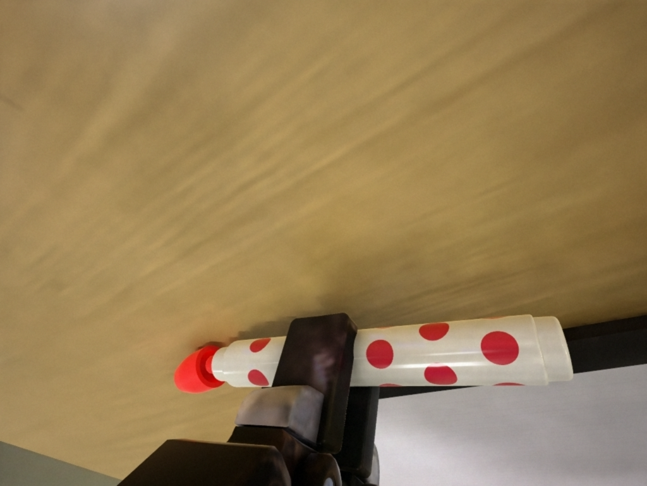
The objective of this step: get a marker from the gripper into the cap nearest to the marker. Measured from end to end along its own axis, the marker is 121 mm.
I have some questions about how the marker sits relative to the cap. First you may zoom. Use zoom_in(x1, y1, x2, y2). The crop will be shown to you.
zoom_in(140, 260, 280, 400)
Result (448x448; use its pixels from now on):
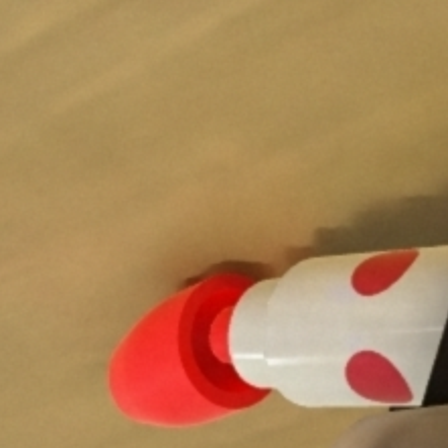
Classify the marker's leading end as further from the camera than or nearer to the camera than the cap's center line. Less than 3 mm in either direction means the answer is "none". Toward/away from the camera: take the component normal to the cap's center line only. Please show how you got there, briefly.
Leading end at (224,334), cap at (234,339)
Gap along the axis ≈ 3.9 mm
Pushed straight in, it lands at (204,343)
Its miss has a component of 29.6 px nearer to the camera
Scale that way ≈ 6.5 px/mm
Offset = 29.6 / 6.5 = 4.6 mm
So: Nearer
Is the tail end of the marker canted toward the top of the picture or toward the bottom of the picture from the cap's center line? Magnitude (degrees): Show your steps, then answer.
Leading end at (224,334)
30 mm back along its center line: (411,325)
If it were straight, that would be at (391,263)
The difference has a component of 65.0 px toward the bottom of the picture
At about 8.96 px/mm, that's 65.0 / 8.96 = 7.3 mm
Its tail end leans asin(7.3 / 30) = 14° that way, so its leading end points toward the top of the picture
So: 14° down
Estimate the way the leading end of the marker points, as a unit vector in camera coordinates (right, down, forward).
[-0.87, 0.20, 0.46]
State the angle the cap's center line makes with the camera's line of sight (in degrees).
40
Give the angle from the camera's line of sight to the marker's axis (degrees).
43
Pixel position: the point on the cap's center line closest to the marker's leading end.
(253,331)
